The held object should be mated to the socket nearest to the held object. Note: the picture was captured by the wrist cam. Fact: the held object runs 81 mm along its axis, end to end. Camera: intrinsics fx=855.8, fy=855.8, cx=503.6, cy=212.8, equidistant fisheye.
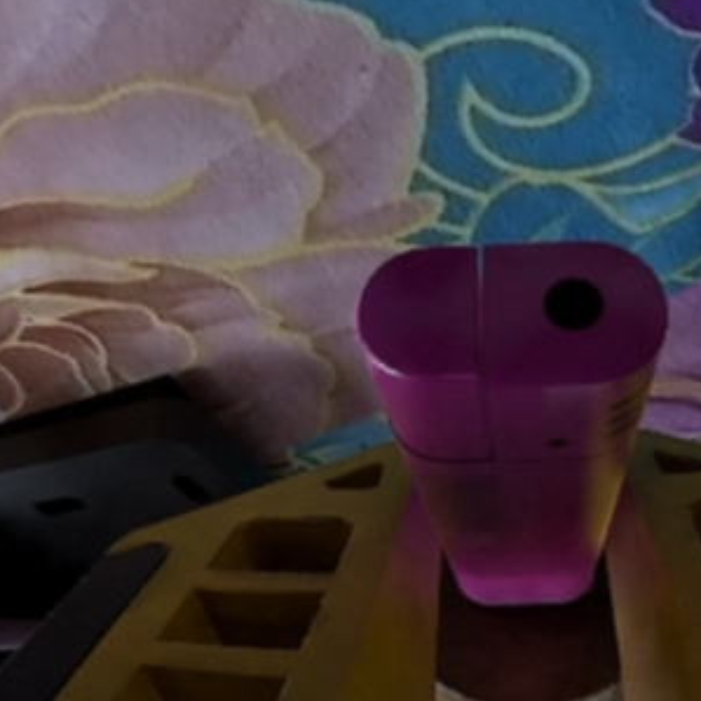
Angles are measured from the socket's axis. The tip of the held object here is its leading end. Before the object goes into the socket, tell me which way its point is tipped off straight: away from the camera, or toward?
Away
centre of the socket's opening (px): x=525, y=578
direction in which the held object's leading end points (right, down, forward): [0.03, 0.58, 0.81]
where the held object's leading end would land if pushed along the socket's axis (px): x=525, y=580
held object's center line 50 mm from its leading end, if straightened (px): x=516, y=344
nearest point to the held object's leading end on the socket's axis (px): x=525, y=569
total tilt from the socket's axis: 16°
